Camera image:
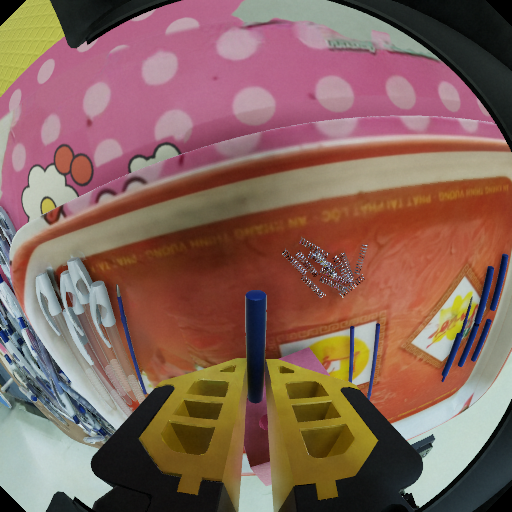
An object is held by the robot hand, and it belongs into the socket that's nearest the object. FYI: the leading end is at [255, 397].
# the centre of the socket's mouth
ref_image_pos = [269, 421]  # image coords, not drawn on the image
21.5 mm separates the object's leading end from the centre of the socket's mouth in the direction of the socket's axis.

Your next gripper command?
Tilt the object's rear end 11° left and 4° away from the camera, pivoting on its leading end. Move the object 2.1 mm right and 2.2 mm towards the camera. Then slide it straight in.
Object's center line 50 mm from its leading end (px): [255, 307]
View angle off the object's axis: 35°
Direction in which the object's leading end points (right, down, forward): [0.00, 0.93, 0.36]
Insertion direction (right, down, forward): [0.20, 0.92, 0.35]
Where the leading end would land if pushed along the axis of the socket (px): [264, 419]
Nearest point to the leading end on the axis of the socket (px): [261, 399]
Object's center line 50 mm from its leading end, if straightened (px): [223, 308]
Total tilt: 12°
